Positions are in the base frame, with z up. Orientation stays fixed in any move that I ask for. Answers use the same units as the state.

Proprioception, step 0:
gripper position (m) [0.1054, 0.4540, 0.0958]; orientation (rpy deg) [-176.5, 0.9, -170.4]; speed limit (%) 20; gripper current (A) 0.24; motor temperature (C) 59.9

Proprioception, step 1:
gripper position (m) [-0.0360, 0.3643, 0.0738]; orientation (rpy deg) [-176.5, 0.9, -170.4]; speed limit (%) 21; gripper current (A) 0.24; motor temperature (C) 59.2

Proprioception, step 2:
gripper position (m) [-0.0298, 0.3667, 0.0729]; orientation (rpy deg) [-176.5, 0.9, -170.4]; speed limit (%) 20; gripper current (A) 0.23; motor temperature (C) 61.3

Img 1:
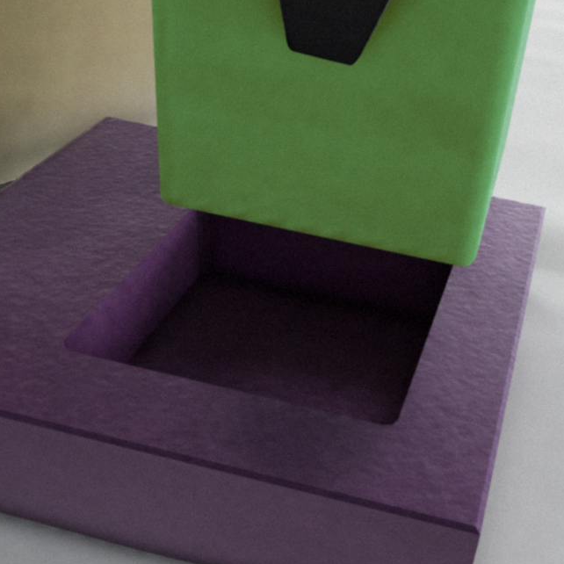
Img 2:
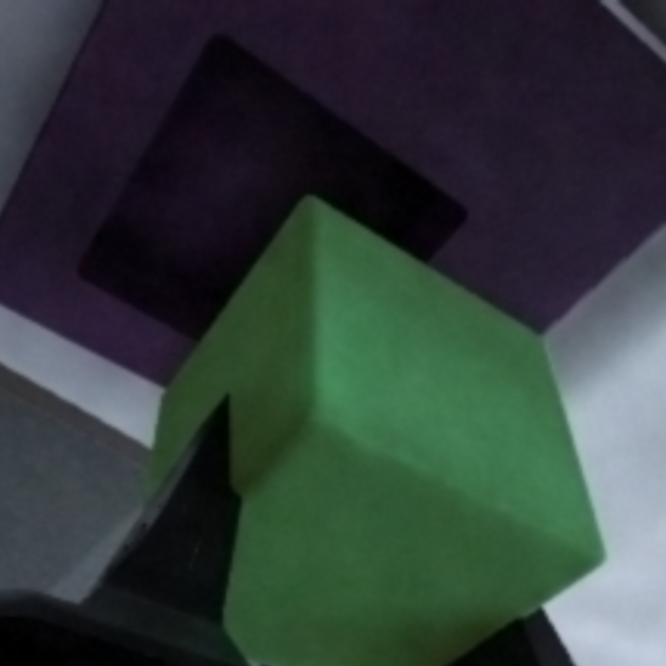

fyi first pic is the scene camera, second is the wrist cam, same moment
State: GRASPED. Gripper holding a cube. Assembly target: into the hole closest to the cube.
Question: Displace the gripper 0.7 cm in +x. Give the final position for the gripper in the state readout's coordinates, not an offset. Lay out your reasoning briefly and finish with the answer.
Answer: Now at [-0.0298, 0.3667, 0.0729]
Move by [0.0070, 0.0000, 0.0000]
x: -0.0298 + 0.0070 = -0.0228
y: 0.3667 + 0.0000 = 0.3667
z: 0.0729 + 0.0000 = 0.0729
So: [-0.0228, 0.3667, 0.0729]
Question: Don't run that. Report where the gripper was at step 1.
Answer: [-0.0360, 0.3643, 0.0738]
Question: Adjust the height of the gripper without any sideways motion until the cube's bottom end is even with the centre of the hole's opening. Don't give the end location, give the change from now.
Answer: [0.0000, 0.0000, -0.0164]
